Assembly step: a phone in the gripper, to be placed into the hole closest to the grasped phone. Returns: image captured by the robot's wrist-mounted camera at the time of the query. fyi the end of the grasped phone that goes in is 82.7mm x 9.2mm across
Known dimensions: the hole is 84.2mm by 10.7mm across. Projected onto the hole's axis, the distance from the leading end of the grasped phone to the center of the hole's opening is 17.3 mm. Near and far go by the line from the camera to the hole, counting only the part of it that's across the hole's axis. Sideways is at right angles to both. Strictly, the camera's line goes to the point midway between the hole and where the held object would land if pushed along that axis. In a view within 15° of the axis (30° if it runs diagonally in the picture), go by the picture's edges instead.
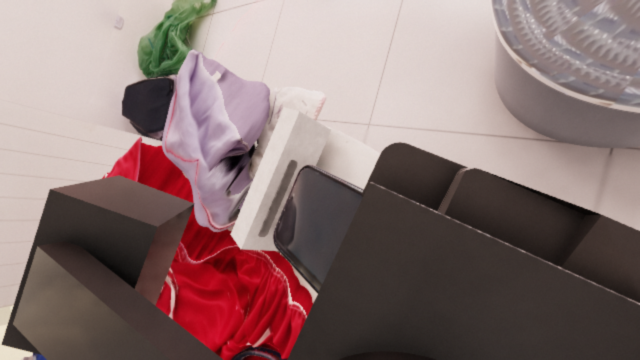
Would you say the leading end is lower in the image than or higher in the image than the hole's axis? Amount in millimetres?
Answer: 4.3 mm higher
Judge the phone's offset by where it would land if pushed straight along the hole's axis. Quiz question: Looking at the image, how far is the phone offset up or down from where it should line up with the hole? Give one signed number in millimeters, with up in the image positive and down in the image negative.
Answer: +4.3 mm
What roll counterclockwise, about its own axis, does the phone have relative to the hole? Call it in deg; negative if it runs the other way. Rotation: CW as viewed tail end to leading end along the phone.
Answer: 1
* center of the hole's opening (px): [278, 199]
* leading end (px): [288, 201]
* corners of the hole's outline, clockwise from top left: [290, 158], [298, 162], [266, 237], [257, 236]
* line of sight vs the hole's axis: 38°
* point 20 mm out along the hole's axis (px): [288, 207]
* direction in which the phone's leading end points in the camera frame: [-0.61, -0.33, 0.71]
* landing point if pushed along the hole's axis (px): [279, 194]
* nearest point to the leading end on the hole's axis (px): [286, 206]
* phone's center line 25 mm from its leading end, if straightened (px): [303, 213]
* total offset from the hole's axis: 5.0 mm
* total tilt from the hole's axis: 1°
